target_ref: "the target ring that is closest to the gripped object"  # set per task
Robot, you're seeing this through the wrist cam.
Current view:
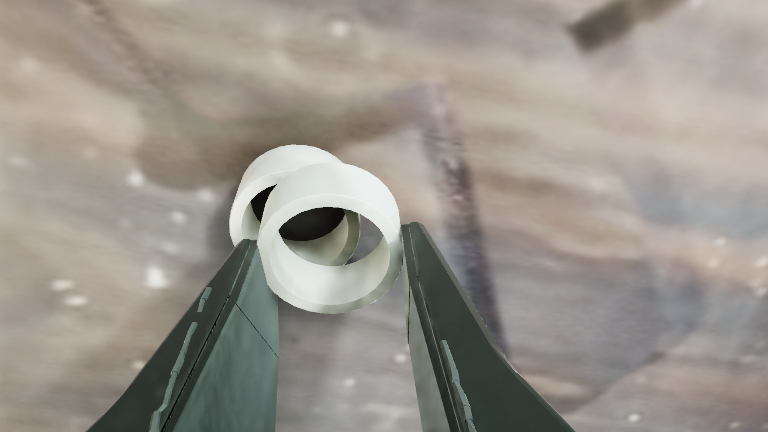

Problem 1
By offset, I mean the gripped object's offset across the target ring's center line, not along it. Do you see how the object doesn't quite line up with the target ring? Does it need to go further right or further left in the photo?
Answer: It needs to go further left.

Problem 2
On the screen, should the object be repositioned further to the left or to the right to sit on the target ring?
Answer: It should be repositioned further to the left.

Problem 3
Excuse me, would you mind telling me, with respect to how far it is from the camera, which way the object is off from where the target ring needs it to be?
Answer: Too near the camera

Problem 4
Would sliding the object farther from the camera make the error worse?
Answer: No

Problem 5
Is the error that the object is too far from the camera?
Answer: No

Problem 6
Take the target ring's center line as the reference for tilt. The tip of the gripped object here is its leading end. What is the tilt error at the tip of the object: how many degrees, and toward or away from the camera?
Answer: 3° toward the camera

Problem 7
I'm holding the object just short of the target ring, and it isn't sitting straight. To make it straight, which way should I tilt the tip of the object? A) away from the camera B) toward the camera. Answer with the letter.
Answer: A
